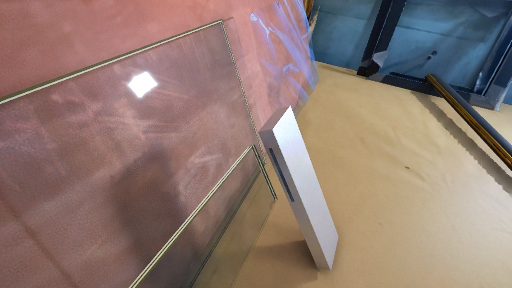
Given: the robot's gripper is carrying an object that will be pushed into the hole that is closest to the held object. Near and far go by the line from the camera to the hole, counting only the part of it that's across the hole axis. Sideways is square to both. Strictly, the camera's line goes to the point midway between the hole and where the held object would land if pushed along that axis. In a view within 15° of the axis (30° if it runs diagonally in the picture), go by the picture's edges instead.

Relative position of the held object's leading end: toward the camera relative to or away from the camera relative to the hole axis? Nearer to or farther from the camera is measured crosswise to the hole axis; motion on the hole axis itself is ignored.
Toward

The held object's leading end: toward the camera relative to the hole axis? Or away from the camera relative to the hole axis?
Toward

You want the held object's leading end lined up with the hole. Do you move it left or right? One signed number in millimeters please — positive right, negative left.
12

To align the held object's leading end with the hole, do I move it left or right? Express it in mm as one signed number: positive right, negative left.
12
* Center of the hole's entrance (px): (282, 176)
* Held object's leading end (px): (265, 172)
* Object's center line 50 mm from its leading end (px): (234, 221)
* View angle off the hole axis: 45 degrees
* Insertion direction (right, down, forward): [0.41, -0.53, 0.74]
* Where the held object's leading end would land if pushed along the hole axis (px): (269, 165)
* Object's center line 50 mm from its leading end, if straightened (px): (234, 222)
